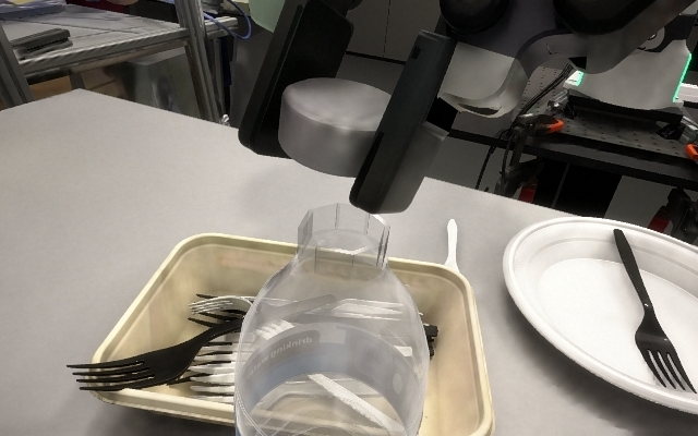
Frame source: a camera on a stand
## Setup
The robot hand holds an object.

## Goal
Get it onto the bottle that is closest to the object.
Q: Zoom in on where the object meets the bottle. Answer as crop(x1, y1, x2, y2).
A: crop(200, 10, 440, 250)
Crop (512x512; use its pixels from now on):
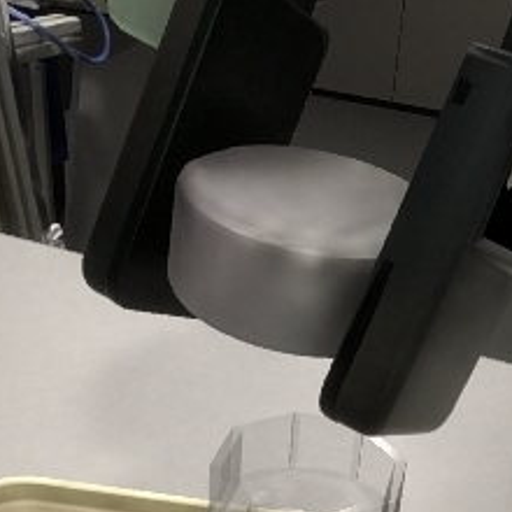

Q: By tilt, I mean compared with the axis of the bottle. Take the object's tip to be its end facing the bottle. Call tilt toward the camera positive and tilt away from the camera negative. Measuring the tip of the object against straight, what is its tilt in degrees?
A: -3°

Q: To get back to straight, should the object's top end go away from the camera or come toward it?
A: Away

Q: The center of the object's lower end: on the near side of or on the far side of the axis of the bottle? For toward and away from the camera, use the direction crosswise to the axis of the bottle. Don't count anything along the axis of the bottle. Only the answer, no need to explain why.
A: far side

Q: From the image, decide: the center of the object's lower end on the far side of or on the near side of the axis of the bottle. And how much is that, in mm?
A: 3.8 mm to the far side

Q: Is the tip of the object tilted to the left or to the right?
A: The tip is tilted to the left.

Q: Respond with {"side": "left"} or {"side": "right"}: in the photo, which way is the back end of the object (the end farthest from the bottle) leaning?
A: {"side": "right"}

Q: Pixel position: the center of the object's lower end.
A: (297, 293)

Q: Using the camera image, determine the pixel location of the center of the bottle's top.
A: (310, 462)

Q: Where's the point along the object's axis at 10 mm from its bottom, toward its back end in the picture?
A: (312, 211)

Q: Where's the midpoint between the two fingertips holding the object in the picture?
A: (259, 358)

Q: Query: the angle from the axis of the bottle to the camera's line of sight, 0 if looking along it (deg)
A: 57

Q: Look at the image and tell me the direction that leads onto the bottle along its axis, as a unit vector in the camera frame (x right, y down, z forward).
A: [-0.08, 0.84, 0.53]

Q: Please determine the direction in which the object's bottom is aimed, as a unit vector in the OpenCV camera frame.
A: [-0.18, 0.80, 0.58]

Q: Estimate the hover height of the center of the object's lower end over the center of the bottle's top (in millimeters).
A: 20.4

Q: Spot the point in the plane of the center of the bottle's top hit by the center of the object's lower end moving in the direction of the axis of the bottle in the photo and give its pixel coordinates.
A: (286, 444)

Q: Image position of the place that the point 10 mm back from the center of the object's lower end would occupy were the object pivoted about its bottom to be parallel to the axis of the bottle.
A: (303, 208)

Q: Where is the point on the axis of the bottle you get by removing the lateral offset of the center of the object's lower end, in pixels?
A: (324, 309)
